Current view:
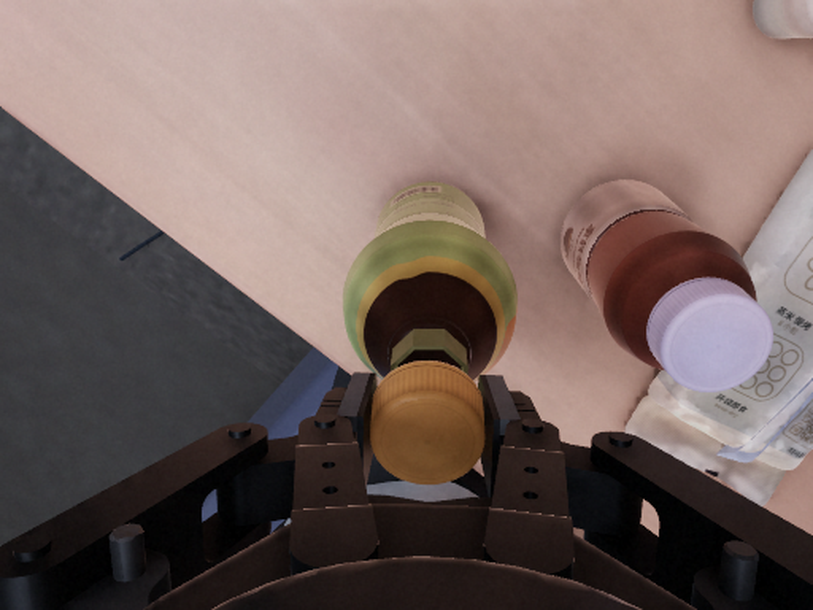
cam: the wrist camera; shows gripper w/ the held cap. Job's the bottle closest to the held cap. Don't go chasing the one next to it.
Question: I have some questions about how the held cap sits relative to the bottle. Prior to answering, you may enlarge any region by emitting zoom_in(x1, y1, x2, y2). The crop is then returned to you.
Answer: zoom_in(310, 310, 510, 510)
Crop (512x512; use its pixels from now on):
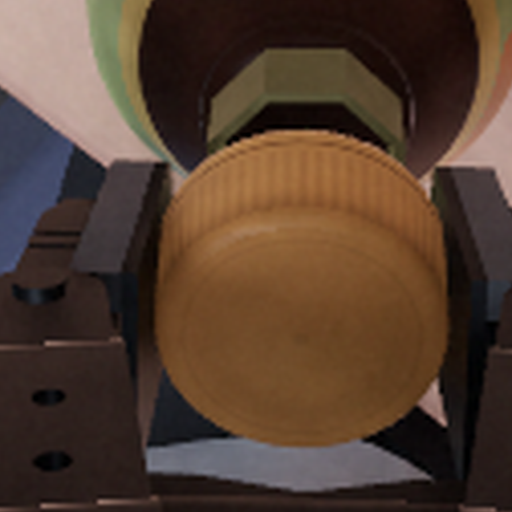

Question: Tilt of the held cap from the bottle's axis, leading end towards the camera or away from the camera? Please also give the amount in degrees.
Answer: towards, 3°

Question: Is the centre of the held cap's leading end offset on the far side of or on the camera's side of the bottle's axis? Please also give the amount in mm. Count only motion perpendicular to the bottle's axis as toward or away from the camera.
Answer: camera's side, 3.1 mm
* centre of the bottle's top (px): [305, 181]
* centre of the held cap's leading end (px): [301, 247]
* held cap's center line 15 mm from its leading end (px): [300, 331]
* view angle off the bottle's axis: 29°
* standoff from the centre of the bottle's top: 20.8 mm
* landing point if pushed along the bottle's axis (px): [303, 159]
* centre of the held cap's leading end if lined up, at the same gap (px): [304, 271]
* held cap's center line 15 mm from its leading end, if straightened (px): [300, 324]
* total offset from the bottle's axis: 3.1 mm
